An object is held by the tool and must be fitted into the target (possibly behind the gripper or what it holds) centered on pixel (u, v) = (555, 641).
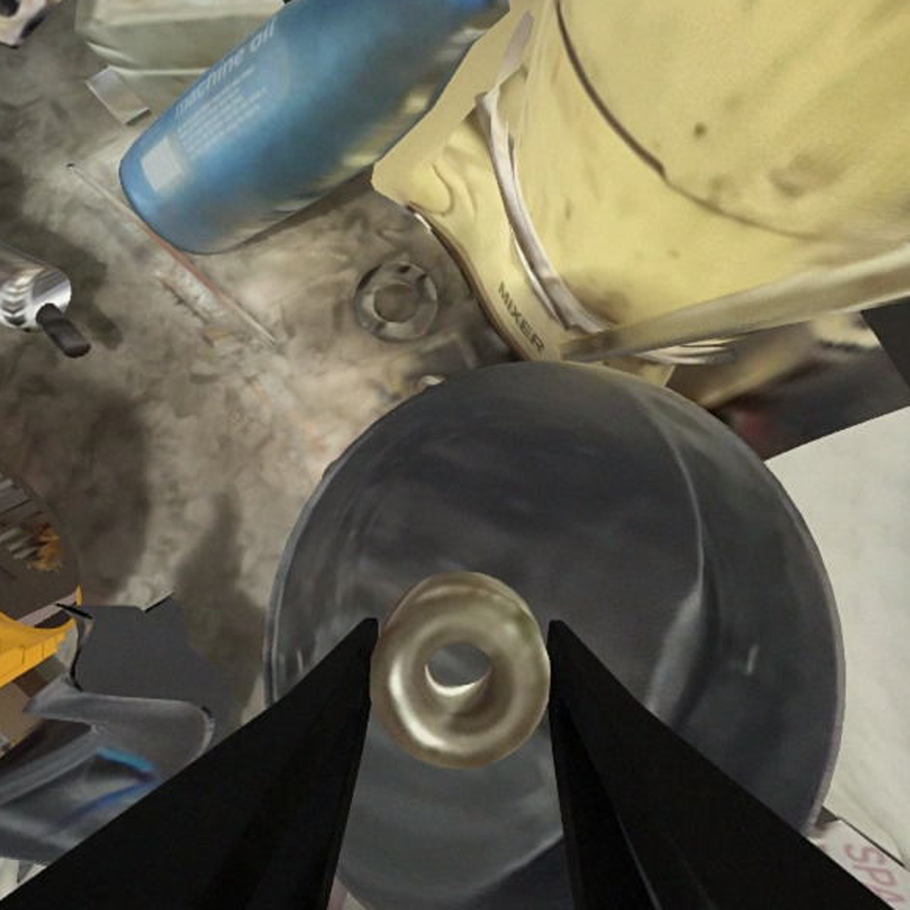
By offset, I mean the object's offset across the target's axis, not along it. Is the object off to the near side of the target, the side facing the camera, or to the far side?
near

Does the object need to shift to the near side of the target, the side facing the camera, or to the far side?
far

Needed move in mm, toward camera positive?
-8 mm

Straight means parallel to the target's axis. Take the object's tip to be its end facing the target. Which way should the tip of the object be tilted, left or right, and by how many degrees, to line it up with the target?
Left, 3 degrees

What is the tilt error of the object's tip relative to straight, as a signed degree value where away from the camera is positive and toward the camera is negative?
-10°

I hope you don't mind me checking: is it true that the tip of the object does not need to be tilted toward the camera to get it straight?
Yes

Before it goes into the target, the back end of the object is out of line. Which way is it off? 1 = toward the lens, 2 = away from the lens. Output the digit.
2

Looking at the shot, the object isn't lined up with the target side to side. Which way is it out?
Left

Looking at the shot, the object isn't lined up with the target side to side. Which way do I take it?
Right
